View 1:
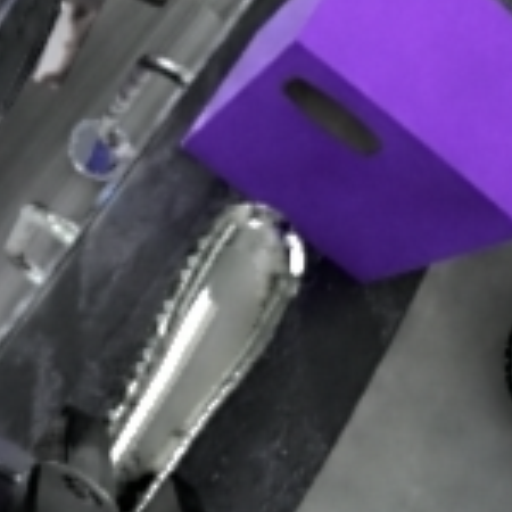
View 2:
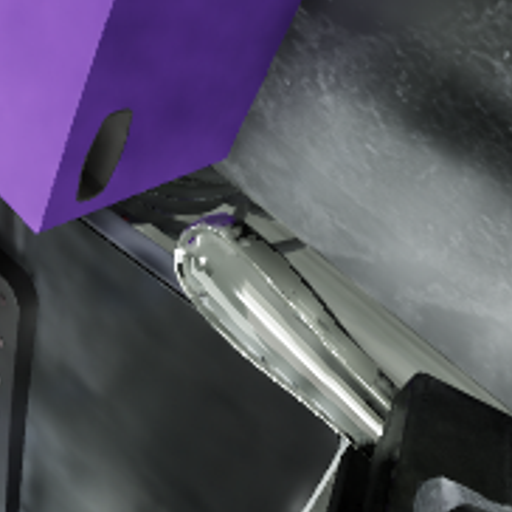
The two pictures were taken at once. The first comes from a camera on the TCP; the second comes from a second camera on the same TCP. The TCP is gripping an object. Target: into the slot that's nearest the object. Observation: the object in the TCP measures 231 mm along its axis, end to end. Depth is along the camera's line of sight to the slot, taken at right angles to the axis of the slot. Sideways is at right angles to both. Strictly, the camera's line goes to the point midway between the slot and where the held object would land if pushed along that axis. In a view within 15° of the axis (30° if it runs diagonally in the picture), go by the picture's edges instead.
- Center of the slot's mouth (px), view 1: [332, 117]
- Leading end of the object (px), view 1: [274, 217]
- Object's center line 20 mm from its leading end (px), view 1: [223, 304]
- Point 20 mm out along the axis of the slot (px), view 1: [286, 195]
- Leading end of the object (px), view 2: [188, 232]
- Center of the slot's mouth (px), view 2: [103, 156]
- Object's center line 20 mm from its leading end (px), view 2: [259, 304]
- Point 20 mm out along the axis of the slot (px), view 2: [170, 216]
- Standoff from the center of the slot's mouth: 25.3 mm
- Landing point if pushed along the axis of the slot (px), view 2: [103, 156]
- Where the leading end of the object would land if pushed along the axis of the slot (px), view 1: [333, 117]

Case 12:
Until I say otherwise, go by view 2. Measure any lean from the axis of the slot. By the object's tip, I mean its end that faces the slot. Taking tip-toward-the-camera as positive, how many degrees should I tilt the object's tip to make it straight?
4.2 degrees

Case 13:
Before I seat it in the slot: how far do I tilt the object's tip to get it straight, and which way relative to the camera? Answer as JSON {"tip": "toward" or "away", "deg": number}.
{"tip": "toward", "deg": 4.2}

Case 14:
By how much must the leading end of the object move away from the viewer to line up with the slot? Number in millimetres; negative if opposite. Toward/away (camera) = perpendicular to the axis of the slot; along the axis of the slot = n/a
0.4

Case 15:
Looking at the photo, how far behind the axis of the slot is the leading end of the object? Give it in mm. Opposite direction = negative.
-0.4

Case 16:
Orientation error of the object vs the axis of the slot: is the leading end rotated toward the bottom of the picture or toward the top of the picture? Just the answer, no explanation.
Up

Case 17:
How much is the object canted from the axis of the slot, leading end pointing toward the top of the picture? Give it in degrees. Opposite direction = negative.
4.2

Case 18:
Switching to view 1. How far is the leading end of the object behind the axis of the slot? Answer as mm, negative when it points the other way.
-0.2
